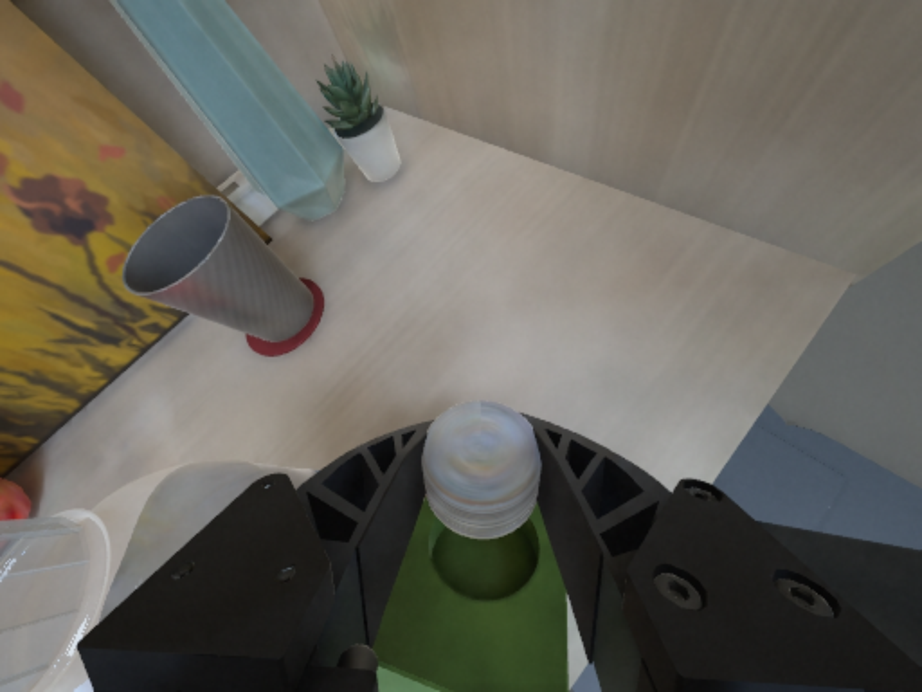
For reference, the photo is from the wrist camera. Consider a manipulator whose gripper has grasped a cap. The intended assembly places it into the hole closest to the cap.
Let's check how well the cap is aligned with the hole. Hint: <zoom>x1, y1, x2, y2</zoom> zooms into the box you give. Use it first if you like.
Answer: <zoom>330, 360, 660, 690</zoom>
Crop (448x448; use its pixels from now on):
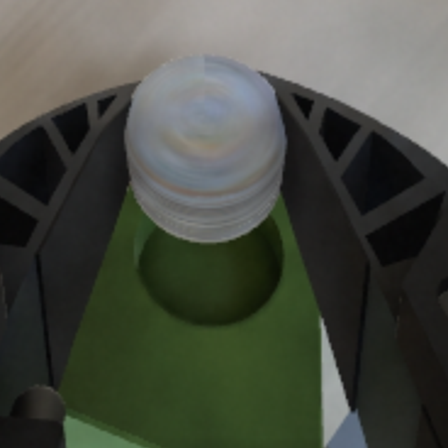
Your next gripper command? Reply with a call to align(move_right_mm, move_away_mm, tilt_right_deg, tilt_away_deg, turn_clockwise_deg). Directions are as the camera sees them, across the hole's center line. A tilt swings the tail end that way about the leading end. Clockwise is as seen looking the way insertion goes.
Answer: align(0.5, 0.6, 0, 17, 0)
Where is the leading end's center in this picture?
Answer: (205, 157)
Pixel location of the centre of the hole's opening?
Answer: (207, 241)
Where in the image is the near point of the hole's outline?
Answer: (209, 326)
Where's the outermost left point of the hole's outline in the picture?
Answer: (134, 239)
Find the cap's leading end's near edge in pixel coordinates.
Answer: (206, 244)
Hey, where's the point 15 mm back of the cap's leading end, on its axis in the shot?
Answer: (204, 127)
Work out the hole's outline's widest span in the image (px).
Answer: 152 px
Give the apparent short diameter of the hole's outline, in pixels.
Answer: 144 px
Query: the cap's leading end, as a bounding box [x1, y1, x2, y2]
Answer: [129, 93, 283, 244]
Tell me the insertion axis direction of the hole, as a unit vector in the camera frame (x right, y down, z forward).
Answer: [0.04, 0.92, 0.38]
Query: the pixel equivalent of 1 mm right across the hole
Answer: 3.3
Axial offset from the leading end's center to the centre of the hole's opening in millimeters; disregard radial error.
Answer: 33.3 mm
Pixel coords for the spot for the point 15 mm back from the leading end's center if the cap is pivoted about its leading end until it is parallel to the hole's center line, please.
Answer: (204, 112)
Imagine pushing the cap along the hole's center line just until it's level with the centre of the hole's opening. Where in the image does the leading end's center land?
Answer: (206, 243)
